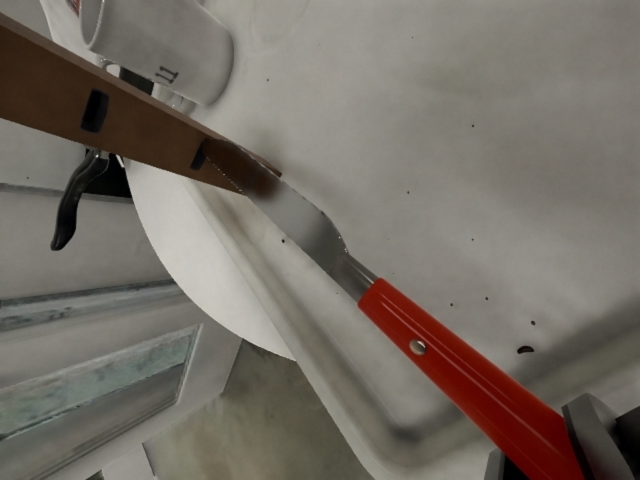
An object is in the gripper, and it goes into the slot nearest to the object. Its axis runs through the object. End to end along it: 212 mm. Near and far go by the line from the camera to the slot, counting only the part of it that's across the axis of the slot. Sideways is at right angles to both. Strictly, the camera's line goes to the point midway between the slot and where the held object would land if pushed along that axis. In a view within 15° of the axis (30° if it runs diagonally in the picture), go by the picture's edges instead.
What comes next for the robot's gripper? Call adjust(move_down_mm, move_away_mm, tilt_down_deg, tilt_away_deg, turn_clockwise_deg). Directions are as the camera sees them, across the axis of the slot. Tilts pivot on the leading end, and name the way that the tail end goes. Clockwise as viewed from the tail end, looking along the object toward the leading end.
adjust(8.2, 5.8, 2, -1, 0)
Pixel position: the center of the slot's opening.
(200, 156)
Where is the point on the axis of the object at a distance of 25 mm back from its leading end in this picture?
(226, 159)
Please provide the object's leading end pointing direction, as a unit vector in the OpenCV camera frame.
[-0.69, -0.59, 0.42]
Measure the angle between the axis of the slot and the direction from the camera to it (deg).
31°
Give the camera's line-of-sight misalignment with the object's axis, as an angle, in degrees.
30°
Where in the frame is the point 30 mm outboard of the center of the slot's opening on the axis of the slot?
(224, 180)
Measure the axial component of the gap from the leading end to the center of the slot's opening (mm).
1.1 mm
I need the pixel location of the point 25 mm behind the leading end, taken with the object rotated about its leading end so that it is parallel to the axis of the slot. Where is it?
(224, 160)
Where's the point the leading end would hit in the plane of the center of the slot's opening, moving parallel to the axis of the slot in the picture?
(203, 140)
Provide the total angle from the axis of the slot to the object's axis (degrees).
2°
